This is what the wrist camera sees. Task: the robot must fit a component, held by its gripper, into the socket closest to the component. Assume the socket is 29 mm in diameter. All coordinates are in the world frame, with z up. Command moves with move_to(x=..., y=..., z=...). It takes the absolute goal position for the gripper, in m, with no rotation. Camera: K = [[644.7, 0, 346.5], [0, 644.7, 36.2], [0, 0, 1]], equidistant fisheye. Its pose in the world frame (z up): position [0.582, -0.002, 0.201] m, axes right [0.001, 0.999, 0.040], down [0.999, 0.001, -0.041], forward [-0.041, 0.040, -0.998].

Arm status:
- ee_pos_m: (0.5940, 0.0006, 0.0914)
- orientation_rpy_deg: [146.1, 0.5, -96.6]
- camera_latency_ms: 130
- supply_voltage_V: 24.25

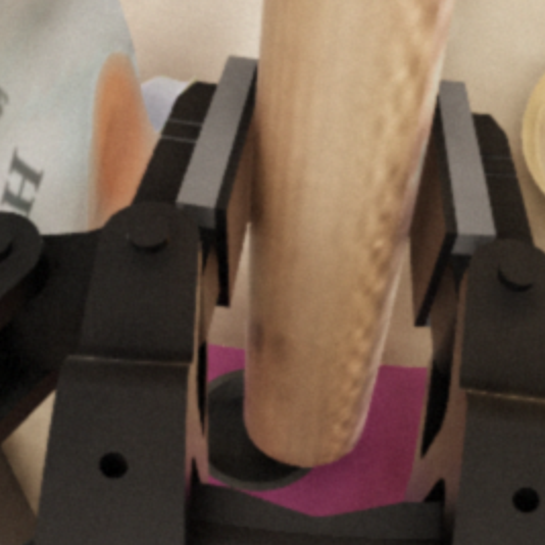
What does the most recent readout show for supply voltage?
24.25 V

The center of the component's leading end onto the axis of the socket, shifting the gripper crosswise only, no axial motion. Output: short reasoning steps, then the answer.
Now at (0.5940, 0.0006, 0.0914)
Move by (-0.0006, -0.0109, 0.0010)
x: 0.5940 - 0.0006 = 0.5934
y: 0.0006 - 0.0109 = -0.0103
z: 0.0914 + 0.0010 = 0.0924
Answer: move_to(x=0.5934, y=-0.0103, z=0.0924)
